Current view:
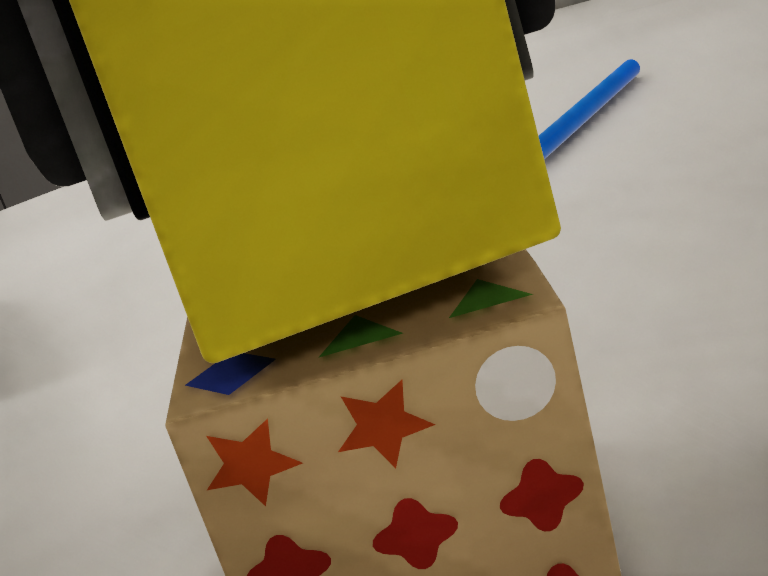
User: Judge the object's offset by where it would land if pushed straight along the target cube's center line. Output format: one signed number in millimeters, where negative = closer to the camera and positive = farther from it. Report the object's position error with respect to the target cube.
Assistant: -0.8
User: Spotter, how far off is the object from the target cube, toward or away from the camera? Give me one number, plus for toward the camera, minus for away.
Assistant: +0.8 mm
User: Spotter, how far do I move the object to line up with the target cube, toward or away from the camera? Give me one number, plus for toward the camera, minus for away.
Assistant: -0.8 mm
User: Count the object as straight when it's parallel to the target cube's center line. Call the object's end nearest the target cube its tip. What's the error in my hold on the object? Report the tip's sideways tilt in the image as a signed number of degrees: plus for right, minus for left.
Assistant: 2°
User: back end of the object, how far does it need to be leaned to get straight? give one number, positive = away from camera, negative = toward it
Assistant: -6°
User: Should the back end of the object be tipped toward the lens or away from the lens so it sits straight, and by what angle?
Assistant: Toward the lens, 6°
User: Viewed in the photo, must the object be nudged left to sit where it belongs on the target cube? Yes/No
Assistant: Yes
